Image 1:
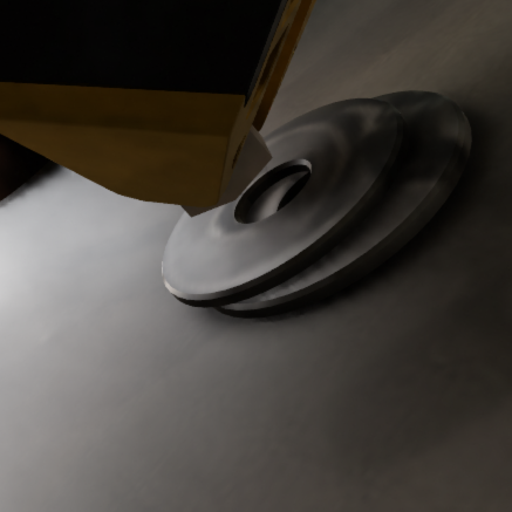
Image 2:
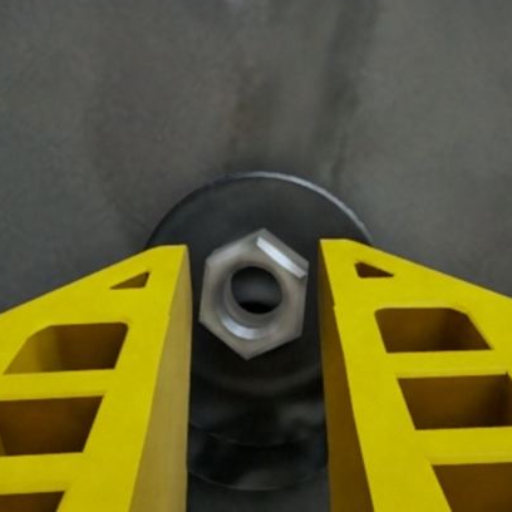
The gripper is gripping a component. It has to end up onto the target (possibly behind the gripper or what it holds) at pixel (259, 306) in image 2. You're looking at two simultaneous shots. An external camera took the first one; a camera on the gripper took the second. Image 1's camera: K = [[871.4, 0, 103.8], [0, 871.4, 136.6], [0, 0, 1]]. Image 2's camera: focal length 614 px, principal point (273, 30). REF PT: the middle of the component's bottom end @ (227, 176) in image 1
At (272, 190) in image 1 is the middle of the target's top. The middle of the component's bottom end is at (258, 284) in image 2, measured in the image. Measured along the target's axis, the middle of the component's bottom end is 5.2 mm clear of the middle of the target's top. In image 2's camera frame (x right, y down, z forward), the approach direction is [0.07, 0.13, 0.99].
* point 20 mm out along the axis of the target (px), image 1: (192, 92)
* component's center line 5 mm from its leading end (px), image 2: (254, 294)
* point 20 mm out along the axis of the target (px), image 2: (245, 352)
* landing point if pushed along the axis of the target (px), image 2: (261, 276)
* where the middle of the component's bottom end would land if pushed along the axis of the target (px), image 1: (247, 200)
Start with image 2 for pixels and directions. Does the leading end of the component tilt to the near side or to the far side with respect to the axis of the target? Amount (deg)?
near side, 1 degree
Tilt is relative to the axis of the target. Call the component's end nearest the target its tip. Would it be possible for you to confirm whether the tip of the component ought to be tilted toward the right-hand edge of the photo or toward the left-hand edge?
It ought to be tilted toward the left-hand edge.
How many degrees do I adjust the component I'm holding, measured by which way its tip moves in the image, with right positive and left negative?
-2°
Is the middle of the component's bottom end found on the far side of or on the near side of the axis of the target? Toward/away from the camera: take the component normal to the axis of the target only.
near side
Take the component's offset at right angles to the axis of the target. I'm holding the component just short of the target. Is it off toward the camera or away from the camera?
It's off toward the camera.
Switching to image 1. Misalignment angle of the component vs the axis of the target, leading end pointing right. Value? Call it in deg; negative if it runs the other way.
1
